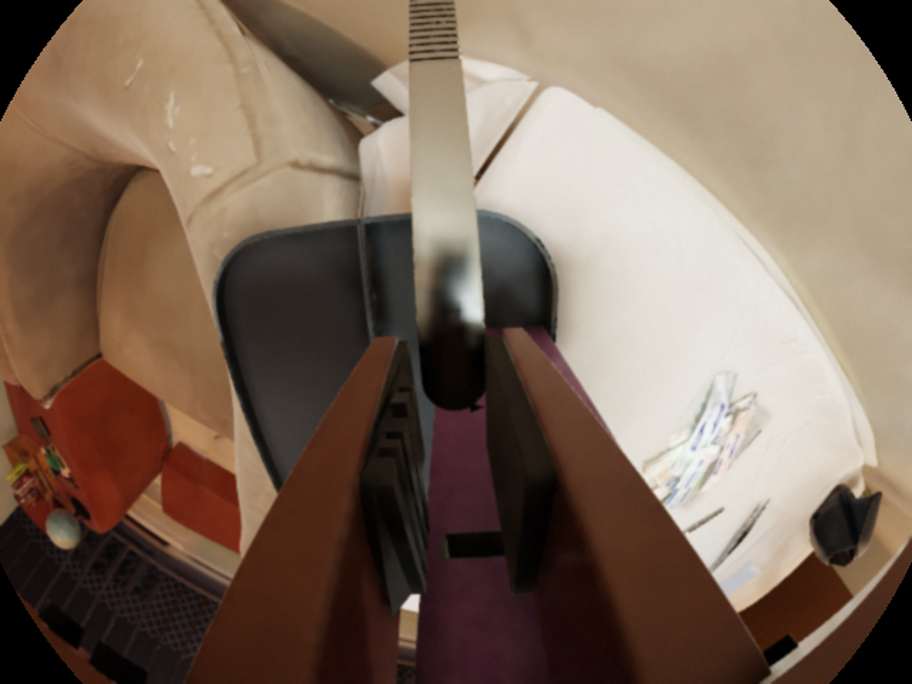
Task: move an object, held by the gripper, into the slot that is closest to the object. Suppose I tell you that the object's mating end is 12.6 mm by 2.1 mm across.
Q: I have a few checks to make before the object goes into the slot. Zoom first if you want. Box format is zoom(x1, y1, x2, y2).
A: zoom(240, 90, 770, 620)
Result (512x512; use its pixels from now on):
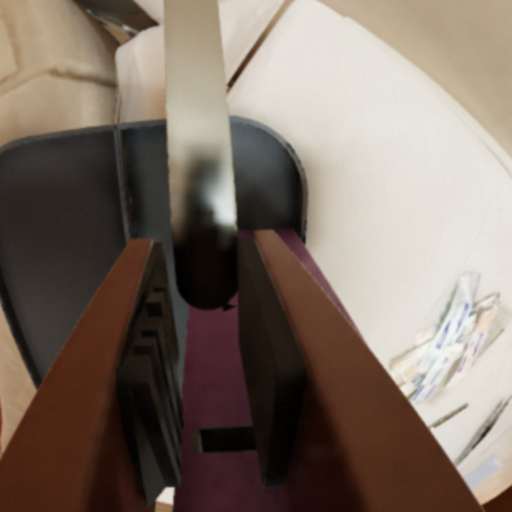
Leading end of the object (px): (209, 308)
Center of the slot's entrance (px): (239, 438)
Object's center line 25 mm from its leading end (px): (201, 183)
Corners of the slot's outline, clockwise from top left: (199, 428), (276, 423), (281, 447), (198, 452)
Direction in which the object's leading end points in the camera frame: [0.06, 0.98, 0.18]
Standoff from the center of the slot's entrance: 24.7 mm
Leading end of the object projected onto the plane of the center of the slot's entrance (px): (215, 390)
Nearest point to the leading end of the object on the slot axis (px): (238, 355)

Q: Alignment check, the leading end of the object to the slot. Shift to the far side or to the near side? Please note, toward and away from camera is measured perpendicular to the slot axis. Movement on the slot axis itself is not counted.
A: Near side

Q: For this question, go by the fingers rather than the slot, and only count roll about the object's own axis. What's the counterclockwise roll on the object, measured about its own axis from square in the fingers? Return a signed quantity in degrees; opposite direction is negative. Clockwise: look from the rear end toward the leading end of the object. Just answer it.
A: 0

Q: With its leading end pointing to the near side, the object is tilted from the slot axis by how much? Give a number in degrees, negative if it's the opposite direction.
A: 12

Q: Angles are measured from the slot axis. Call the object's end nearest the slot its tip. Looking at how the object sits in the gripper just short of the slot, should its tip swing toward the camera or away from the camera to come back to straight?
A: Its tip should swing 12° away from the camera.
